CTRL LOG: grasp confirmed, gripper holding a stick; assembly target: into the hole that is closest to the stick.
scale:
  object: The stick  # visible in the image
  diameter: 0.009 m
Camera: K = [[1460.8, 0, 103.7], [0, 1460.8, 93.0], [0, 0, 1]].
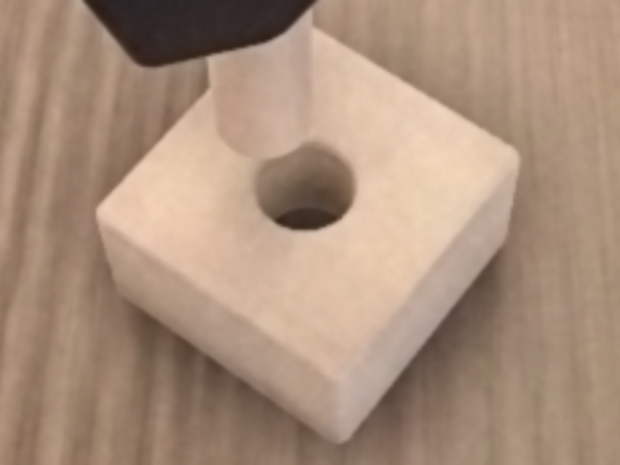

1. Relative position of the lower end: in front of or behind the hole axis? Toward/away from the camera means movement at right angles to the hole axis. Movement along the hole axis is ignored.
Behind
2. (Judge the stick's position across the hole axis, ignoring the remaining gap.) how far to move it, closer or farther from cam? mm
closer, 3 mm
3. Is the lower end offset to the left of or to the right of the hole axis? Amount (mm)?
3 mm left
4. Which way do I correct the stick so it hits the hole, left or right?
right
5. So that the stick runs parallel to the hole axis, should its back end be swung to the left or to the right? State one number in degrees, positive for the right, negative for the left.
-0.5
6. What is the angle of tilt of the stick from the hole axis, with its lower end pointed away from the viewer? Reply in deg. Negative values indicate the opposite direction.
-0.5
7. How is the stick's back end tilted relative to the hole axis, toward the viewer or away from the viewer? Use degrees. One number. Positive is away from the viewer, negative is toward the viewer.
+0.5
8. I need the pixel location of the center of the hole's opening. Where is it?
(304, 183)
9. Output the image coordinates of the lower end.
(264, 119)
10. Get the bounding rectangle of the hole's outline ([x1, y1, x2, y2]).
[254, 141, 356, 228]
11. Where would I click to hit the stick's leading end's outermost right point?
(313, 116)
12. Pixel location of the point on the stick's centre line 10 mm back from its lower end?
(259, 54)
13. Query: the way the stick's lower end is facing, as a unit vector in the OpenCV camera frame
[0.13, 0.56, 0.82]
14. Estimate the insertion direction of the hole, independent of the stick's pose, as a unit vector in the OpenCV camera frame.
[0.14, 0.56, 0.82]
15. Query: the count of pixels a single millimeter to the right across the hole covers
10.7
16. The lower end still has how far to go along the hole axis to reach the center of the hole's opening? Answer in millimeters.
8 mm
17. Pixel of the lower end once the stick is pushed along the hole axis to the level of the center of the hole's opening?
(267, 162)
